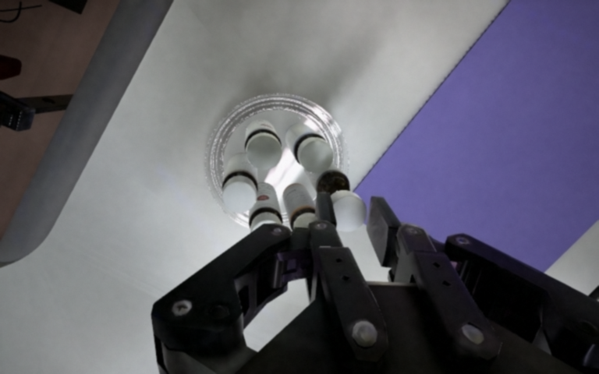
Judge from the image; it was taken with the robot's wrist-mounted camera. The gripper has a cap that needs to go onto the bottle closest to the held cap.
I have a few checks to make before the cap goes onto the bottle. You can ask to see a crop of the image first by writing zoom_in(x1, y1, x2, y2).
zoom_in(280, 140, 380, 240)
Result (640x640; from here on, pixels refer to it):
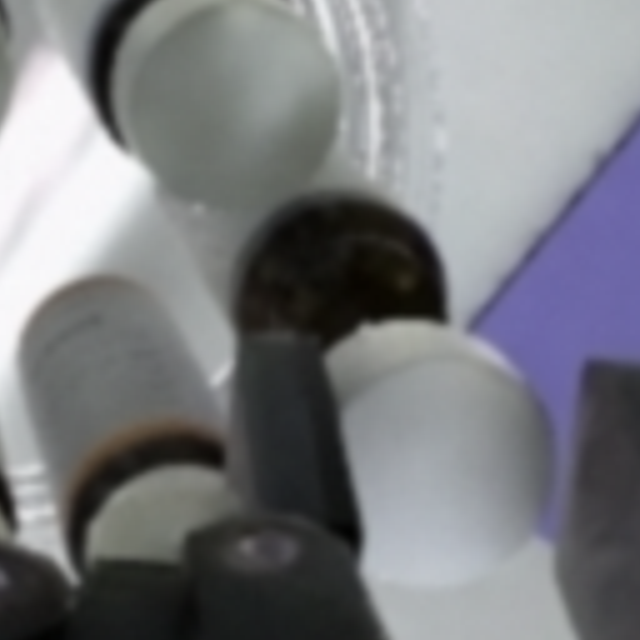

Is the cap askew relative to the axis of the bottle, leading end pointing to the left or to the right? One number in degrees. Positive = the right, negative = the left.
3

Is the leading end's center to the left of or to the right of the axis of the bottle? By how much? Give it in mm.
4 mm left

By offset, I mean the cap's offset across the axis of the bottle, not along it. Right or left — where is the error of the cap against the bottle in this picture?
Left

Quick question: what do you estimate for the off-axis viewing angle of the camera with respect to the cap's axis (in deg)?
22

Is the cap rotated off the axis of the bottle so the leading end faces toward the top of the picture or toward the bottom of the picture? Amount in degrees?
6 deg down

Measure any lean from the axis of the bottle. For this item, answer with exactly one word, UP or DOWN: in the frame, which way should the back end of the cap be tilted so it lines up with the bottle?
DOWN

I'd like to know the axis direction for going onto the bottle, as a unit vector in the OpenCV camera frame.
[-0.15, -0.32, 0.94]

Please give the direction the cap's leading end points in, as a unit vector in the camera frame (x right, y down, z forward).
[-0.10, -0.23, 0.97]

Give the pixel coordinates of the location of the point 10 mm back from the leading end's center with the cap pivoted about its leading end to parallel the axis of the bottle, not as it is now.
(434, 471)

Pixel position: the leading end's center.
(402, 427)

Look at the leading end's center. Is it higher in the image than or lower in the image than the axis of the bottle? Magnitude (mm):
1 mm higher

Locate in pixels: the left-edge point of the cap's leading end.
(291, 432)

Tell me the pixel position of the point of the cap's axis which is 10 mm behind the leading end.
(429, 460)

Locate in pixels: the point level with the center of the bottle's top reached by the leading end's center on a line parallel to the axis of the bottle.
(329, 329)

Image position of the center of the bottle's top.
(366, 333)

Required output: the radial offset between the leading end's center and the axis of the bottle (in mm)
4
